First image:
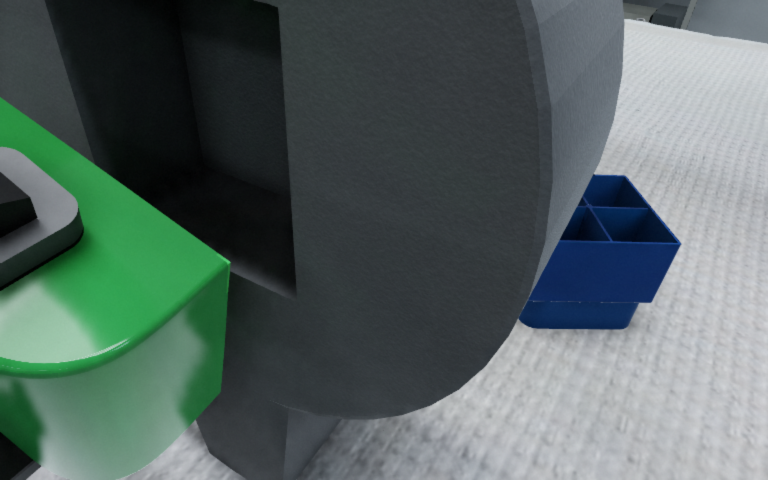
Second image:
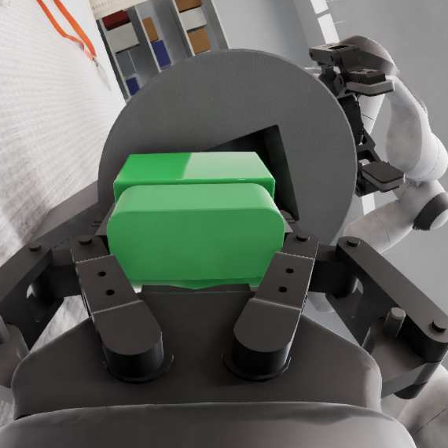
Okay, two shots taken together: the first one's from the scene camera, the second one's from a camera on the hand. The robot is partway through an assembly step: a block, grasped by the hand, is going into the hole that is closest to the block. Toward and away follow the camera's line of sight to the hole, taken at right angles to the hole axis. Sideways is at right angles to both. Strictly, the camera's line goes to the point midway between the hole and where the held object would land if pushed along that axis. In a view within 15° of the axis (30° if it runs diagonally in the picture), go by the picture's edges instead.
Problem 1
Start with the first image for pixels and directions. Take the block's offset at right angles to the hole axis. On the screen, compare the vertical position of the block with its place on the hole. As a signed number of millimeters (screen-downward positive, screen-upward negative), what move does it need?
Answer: -18.7 mm
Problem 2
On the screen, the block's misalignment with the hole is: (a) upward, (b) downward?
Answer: (b) downward
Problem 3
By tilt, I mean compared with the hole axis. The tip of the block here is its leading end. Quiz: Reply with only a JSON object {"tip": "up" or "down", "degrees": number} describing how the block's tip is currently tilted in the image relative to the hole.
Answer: {"tip": "up", "degrees": 5}
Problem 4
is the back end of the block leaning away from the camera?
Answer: yes
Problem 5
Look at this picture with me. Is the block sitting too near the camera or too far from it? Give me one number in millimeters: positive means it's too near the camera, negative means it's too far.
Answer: -22.7 mm
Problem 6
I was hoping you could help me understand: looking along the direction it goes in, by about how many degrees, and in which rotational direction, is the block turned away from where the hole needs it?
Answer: 18° clockwise
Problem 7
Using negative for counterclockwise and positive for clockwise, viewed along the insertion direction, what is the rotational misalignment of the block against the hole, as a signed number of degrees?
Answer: +18°
